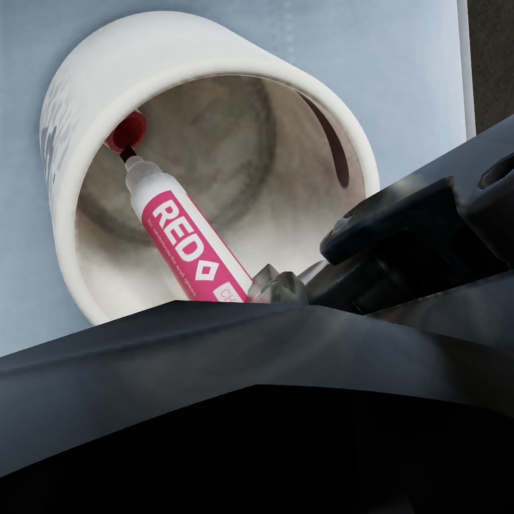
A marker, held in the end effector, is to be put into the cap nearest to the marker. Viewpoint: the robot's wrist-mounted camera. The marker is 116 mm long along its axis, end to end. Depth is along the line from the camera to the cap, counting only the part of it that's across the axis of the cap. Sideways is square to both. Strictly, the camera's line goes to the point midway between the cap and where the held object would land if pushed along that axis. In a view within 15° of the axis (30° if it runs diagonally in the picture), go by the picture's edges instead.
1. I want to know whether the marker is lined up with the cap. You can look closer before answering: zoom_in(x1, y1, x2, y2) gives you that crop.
zoom_in(0, 70, 190, 260)
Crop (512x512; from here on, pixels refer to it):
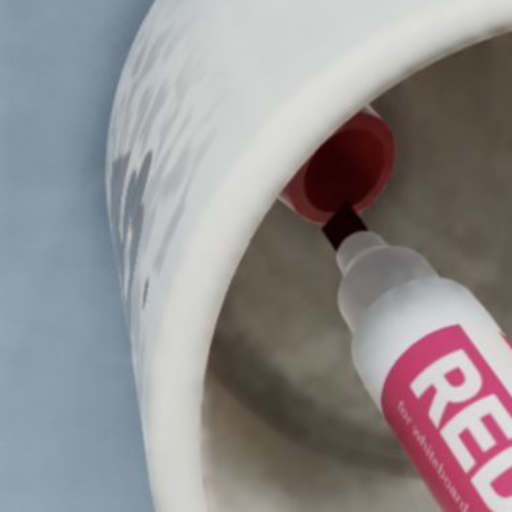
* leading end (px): [341, 217]
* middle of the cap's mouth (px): [345, 171]
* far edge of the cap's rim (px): [368, 193]
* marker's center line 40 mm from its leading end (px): [476, 412]
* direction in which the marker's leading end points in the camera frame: [-0.49, -0.63, 0.60]
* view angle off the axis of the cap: 47 degrees
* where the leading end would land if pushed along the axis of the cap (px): [291, 170]
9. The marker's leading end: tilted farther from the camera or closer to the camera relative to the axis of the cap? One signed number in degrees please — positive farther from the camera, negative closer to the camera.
11
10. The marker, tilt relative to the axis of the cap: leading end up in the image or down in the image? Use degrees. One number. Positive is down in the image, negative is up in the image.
-8
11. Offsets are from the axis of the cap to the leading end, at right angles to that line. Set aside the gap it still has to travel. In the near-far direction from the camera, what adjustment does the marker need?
Move it farther from the camera.
